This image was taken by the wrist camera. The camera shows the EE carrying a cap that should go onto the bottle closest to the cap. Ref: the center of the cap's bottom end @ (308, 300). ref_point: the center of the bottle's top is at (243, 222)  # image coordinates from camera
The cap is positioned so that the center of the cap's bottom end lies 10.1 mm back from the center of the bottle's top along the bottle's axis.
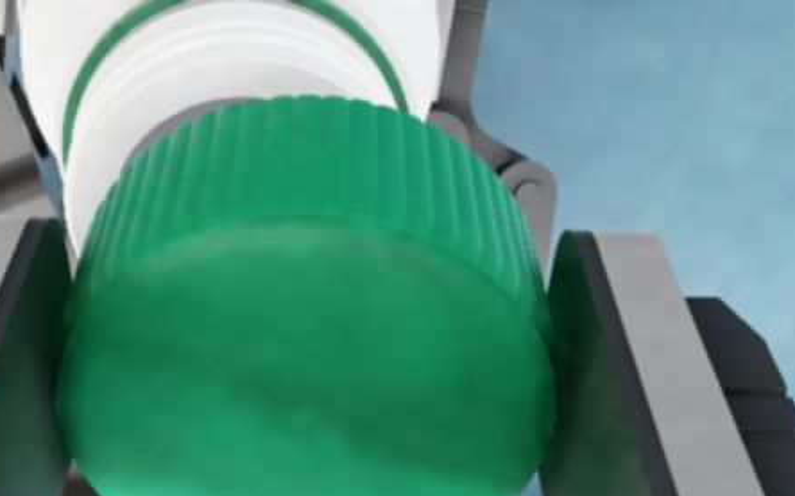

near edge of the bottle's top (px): (222, 53)
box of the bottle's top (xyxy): [65, 54, 416, 361]
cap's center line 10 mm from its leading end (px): (306, 371)
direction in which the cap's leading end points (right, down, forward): [0.03, -0.65, 0.76]
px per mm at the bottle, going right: 10.2
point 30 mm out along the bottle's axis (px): (256, 421)
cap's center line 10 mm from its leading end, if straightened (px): (318, 366)
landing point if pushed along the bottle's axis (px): (300, 244)

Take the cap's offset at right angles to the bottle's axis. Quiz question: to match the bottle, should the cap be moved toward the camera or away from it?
Toward it

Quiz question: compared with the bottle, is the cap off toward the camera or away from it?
Away from it

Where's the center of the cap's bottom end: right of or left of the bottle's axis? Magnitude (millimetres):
5 mm right

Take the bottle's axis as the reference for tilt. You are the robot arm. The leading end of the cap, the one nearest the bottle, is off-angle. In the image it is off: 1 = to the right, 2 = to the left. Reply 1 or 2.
1

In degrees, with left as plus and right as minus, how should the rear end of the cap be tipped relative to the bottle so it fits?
-6°
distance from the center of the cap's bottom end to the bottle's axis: 6 mm
